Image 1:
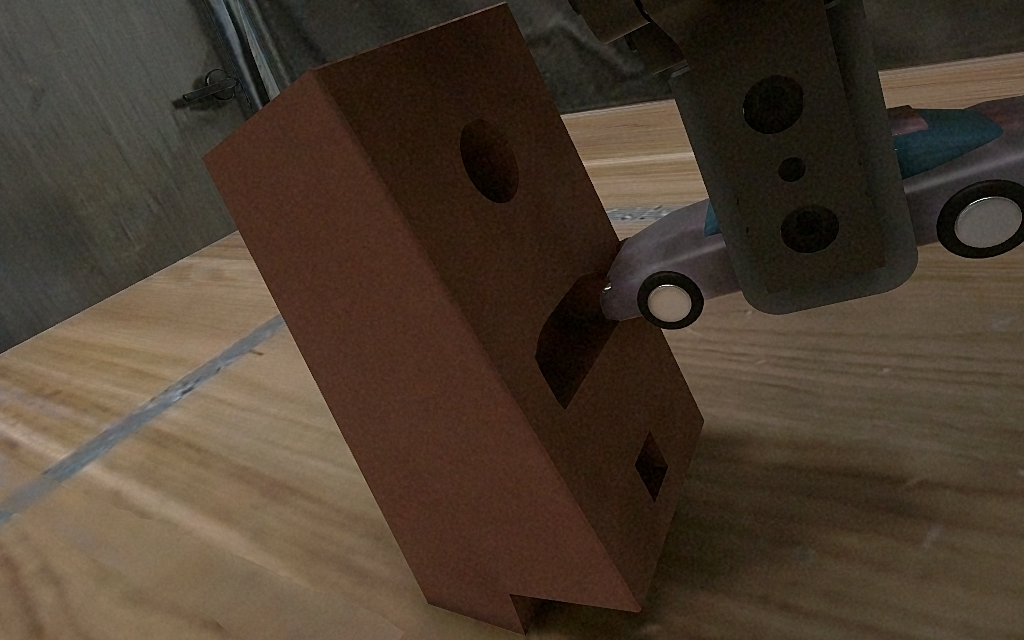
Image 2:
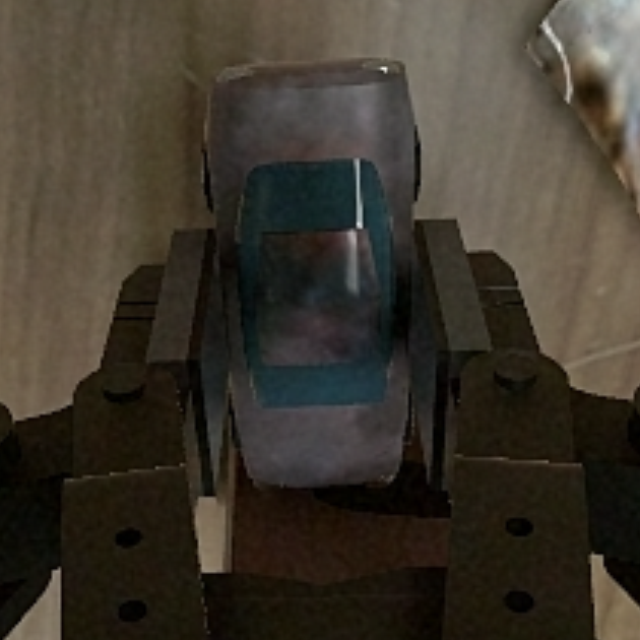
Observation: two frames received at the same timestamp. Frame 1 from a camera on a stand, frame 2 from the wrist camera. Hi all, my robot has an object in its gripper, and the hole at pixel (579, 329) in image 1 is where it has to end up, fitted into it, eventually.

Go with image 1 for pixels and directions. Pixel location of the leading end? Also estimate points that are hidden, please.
(607, 281)
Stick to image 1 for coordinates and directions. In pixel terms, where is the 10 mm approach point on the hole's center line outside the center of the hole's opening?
(627, 319)
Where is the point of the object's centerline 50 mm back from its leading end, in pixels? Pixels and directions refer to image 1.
(901, 194)
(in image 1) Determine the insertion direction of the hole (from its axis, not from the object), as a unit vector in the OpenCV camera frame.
[-0.76, 0.18, 0.63]
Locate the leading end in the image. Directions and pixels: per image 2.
(323, 482)
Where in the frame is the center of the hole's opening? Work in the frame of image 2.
(398, 487)
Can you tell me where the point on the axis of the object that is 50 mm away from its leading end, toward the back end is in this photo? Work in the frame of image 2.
(313, 218)
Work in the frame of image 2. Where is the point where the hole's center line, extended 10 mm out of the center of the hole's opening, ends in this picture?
(408, 444)
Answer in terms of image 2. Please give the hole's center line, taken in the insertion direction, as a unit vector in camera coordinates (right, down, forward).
[-0.10, 0.74, 0.66]
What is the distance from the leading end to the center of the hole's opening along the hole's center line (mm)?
1.7 mm
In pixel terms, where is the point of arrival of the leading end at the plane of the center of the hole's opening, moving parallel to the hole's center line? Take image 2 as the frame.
(322, 490)
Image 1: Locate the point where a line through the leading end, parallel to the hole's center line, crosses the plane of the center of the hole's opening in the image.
(600, 283)
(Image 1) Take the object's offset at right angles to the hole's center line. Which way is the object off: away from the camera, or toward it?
away
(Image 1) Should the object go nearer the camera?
Yes
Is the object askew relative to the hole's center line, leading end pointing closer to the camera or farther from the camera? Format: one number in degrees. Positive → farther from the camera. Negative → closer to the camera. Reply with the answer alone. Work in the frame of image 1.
-9
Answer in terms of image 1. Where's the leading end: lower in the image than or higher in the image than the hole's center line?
higher
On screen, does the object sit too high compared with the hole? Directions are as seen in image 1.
Yes
